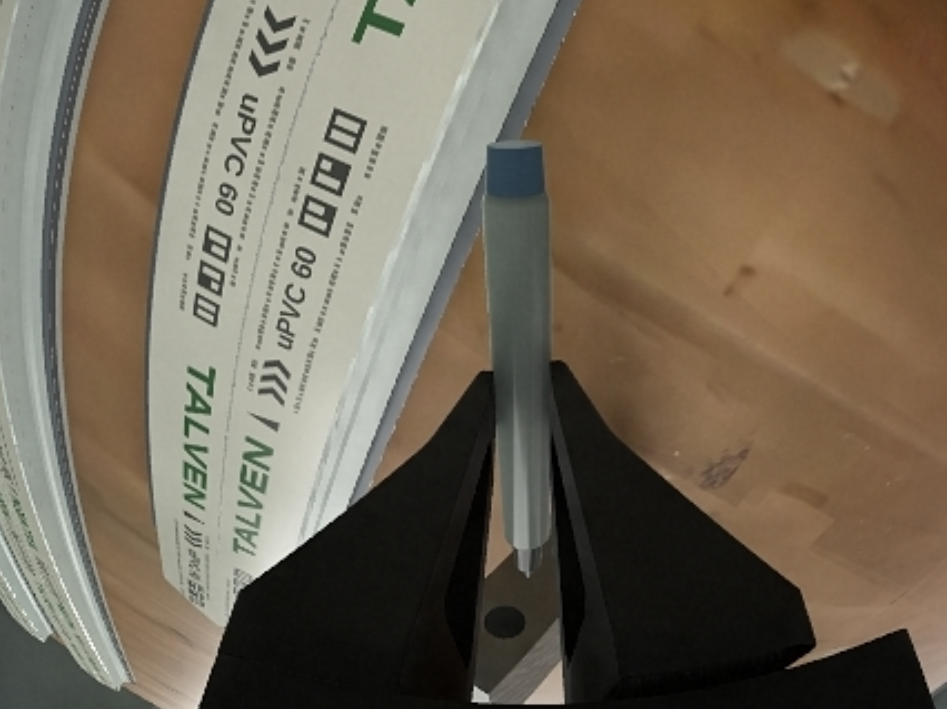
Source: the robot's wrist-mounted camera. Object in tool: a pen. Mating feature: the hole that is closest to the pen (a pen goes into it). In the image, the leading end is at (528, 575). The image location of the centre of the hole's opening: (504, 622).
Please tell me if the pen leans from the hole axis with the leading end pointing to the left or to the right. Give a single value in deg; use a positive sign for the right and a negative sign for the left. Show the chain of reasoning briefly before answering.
Leading end at (528, 575)
50 mm back along its center line: (524, 472)
If it were straight, that would be at (528, 472)
The difference has a component of 4.0 px to the left
At about 3.9 px/mm, that's 4.0 / 3.9 = 1.0 mm
Its tail end leans asin(1.0 / 50) = 1° that way, so its leading end points to the right
Final answer: 1
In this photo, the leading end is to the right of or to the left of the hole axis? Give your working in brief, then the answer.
Leading end at (528, 575), hole at (504, 622)
Gap along the axis ≈ 30.3 mm
Pushed straight in, it lands at (527, 617)
Its miss has a component of 22.9 px to the right
Scale that way ≈ 2.83 px/mm
Offset = 22.9 / 2.83 = 8.1 mm
Final answer: Right
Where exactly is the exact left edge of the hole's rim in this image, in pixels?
(483, 622)
